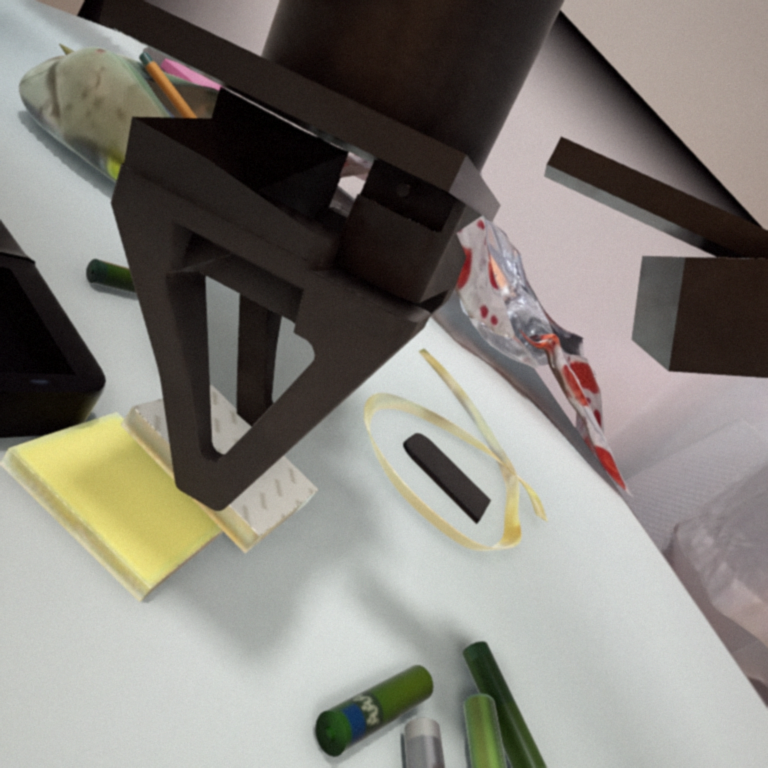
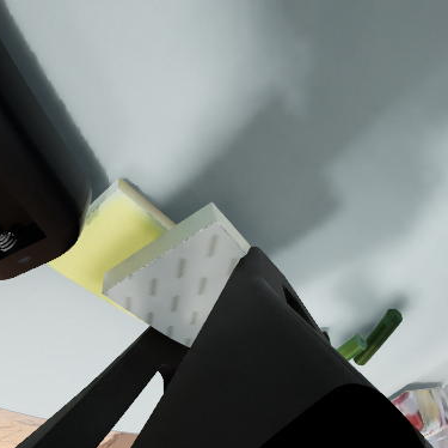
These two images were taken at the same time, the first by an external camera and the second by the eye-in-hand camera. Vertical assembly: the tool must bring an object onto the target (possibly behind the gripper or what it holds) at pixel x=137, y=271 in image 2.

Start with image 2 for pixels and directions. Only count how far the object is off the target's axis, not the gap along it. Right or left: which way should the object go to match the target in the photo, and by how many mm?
Left, 22 mm
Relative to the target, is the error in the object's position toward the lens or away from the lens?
Toward the lens
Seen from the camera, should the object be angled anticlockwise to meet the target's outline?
Yes
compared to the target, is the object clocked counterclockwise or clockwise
clockwise
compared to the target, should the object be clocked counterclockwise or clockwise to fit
counterclockwise
